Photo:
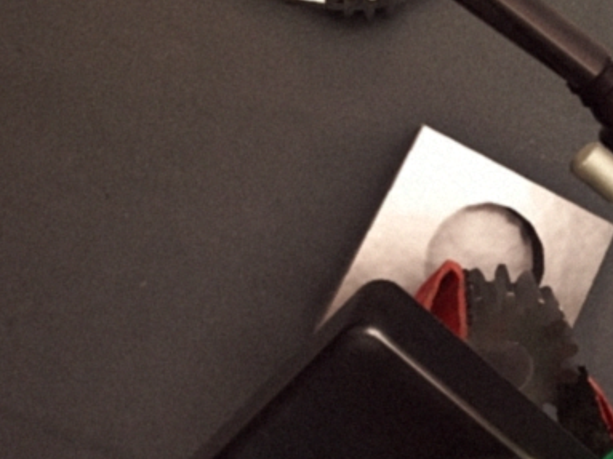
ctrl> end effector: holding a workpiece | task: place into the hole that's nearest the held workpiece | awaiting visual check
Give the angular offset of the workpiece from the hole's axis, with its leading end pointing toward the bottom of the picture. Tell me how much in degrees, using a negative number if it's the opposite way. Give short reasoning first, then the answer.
Leading end at (497, 328)
20 mm back along its center line: (502, 359)
If it were straight, that would be at (514, 345)
The difference has a component of 13.5 px toward the bottom of the picture
At about 3.63 px/mm, that's 13.5 / 3.63 = 3.7 mm
Its tail end leans asin(3.7 / 20) = 11° that way, so its leading end points toward the top of the picture
Final answer: -11
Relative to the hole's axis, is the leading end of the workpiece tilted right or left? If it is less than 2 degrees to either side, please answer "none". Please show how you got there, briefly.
Leading end at (497, 328)
20 mm back along its center line: (502, 359)
If it were straight, that would be at (514, 345)
The difference has a component of 11.1 px left
At about 3.45 px/mm, that's 11.1 / 3.45 = 3.2 mm
Its tail end leans asin(3.2 / 20) = 9° that way, so its leading end points right
Final answer: right
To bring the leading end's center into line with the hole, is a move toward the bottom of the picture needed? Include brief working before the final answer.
Leading end at (497, 328), hole at (486, 264)
Gap along the axis ≈ 34.7 mm
Pushed straight in, it lands at (474, 307)
Its miss has a component of 42.3 px toward the bottom of the picture
Scale that way ≈ 2.72 px/mm
Offset = 42.3 / 2.72 = 15.6 mm
Final answer: no
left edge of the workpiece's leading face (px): (428, 328)
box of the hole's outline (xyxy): [423, 201, 544, 326]
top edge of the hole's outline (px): (486, 201)
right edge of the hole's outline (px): (545, 262)
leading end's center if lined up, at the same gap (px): (510, 278)
